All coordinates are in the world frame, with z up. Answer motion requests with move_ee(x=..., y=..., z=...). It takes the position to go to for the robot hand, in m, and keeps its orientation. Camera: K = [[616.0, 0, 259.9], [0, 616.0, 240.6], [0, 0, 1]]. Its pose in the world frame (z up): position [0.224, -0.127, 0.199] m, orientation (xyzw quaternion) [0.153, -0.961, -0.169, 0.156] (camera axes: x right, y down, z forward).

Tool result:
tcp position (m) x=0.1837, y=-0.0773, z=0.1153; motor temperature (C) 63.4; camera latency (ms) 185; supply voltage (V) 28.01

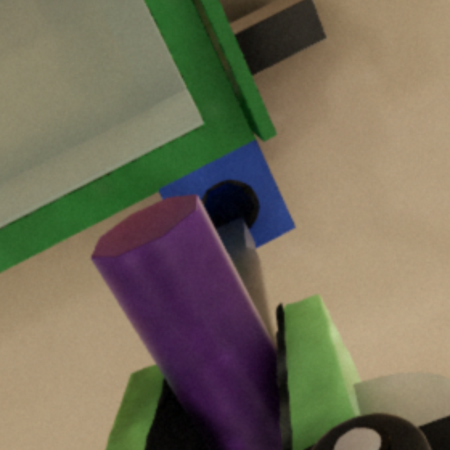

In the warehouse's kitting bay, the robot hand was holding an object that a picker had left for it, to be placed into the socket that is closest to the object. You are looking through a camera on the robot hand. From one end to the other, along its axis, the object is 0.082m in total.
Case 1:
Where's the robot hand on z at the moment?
0.1153 m
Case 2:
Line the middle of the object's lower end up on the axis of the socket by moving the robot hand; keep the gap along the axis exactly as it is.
move_ee(x=0.1862, y=-0.0823, z=0.1153)
